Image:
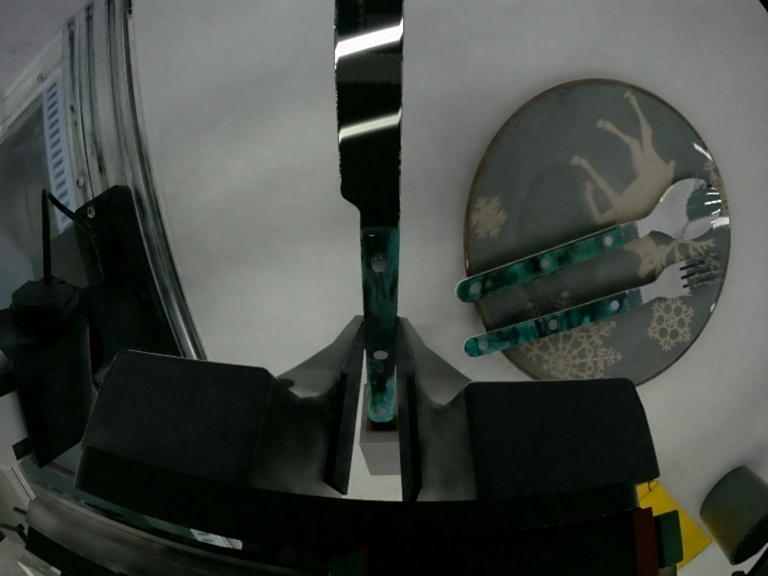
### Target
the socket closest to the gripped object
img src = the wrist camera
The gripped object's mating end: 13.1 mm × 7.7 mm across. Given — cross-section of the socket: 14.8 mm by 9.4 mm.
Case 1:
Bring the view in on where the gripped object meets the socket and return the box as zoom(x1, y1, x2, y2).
zoom(330, 330, 440, 440)
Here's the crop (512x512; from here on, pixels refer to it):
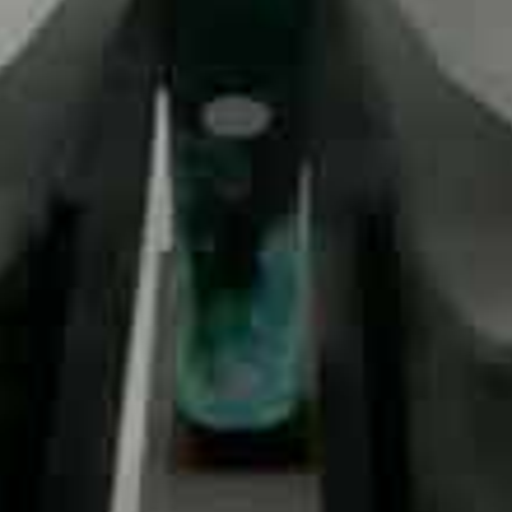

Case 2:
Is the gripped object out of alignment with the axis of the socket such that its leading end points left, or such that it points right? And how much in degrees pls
6° left

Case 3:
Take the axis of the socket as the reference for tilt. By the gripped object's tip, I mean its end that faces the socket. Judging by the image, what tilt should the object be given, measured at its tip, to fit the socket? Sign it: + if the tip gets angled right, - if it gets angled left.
6°

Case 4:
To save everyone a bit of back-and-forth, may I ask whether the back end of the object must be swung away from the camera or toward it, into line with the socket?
Away

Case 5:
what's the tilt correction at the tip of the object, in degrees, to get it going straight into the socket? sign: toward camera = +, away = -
+5°

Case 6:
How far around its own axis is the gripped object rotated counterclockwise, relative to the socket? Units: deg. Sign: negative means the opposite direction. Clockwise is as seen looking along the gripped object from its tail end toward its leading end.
1

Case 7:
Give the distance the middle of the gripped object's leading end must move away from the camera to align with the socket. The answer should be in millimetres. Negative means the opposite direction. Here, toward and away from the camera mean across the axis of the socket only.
-1

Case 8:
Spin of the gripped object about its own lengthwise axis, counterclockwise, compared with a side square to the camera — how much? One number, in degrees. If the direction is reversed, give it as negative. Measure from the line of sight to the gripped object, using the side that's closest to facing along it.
-1

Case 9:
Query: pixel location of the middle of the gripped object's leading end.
(238, 403)

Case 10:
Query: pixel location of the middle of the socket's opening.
(247, 436)

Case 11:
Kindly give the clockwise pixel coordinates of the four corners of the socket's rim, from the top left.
(187, 405), (310, 401), (309, 467), (183, 471)

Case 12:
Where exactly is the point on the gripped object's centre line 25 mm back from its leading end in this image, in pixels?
(237, 289)

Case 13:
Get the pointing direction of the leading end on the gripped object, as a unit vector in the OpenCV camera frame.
[0.00, 0.75, 0.66]

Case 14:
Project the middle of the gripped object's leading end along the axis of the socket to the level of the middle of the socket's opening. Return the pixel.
(244, 428)
